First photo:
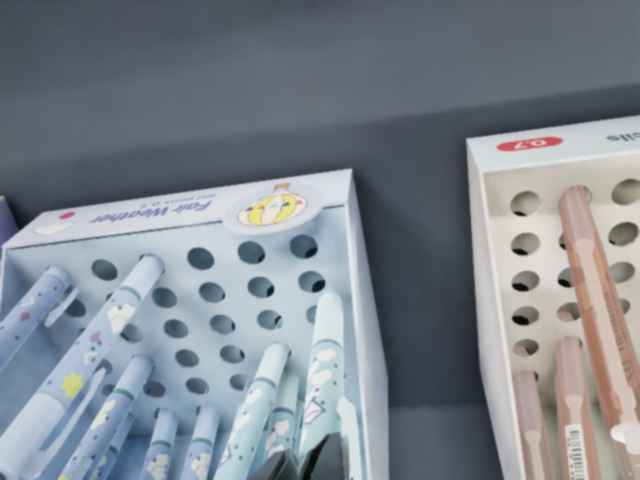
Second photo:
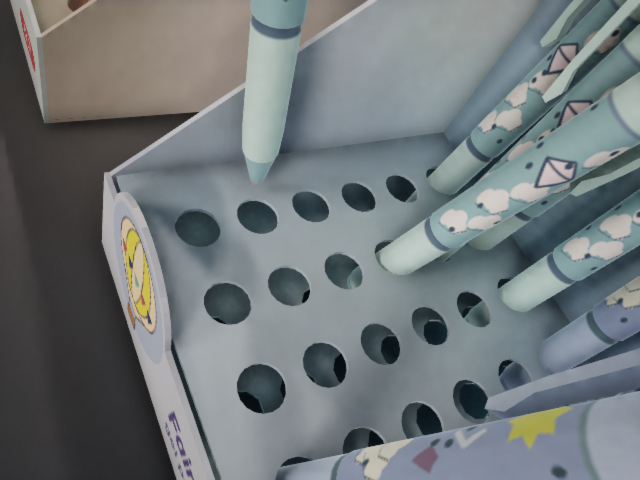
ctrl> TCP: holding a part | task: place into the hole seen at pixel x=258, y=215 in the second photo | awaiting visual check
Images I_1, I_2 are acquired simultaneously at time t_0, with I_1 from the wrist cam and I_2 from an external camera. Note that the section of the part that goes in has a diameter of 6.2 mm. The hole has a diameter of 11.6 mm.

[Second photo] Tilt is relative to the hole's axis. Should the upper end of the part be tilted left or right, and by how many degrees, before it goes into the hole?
Right, 9 degrees

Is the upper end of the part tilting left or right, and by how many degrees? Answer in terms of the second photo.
Left, 9 degrees

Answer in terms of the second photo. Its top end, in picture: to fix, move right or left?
right

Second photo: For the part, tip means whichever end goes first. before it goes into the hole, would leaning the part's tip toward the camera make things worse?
no

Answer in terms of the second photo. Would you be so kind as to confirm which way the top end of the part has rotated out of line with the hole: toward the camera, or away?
Toward

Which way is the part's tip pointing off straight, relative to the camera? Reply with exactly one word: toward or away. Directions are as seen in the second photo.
away

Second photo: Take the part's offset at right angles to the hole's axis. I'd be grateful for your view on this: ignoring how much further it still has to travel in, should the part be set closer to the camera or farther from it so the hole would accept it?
closer

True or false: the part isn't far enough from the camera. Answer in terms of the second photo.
False

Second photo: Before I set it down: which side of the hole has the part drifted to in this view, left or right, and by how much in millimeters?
Left, 4 millimeters

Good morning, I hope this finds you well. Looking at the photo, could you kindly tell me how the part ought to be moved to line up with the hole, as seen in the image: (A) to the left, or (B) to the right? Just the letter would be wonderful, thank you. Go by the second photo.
B

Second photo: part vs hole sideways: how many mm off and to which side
4 mm, left
